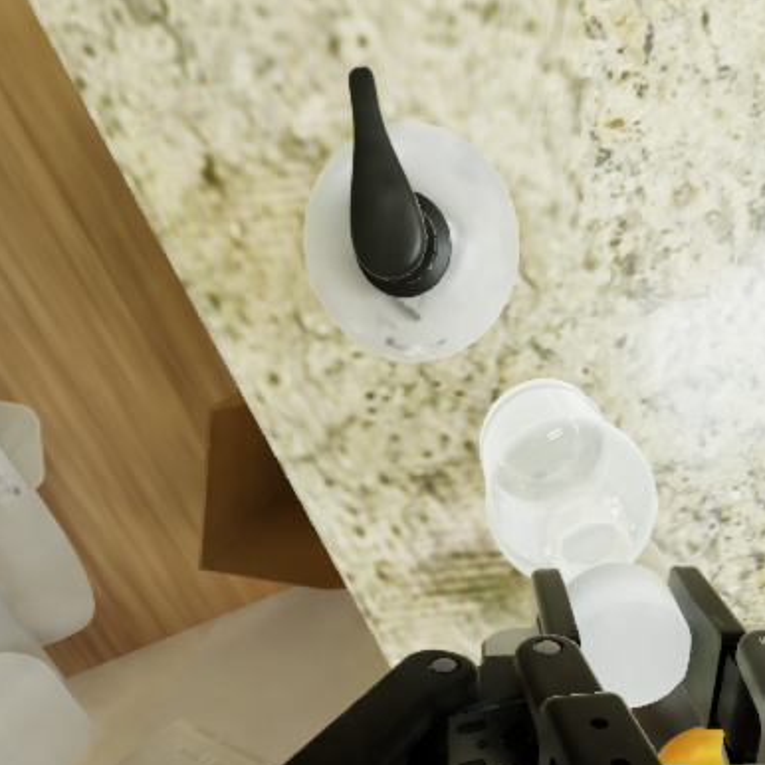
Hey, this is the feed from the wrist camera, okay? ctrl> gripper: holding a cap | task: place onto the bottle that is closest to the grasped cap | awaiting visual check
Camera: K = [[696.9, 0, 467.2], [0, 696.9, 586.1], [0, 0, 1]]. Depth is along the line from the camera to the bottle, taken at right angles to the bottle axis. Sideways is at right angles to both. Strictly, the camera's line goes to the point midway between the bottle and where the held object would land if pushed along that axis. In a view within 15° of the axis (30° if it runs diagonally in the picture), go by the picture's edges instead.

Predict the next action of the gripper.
Tilt the cap's back end 3° toward the viewer, pivoting on its leading end. Shift the cap 2 mm to the right and 1 mm away from the viewer. Then slide it straight on.
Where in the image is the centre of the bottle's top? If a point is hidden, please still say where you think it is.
[594, 554]
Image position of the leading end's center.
[612, 615]
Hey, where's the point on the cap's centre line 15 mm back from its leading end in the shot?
[625, 649]
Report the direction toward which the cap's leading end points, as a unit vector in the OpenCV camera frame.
[0.00, -0.46, 0.89]
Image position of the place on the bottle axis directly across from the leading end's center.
[623, 616]
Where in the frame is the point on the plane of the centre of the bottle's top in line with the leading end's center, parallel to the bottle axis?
[585, 553]
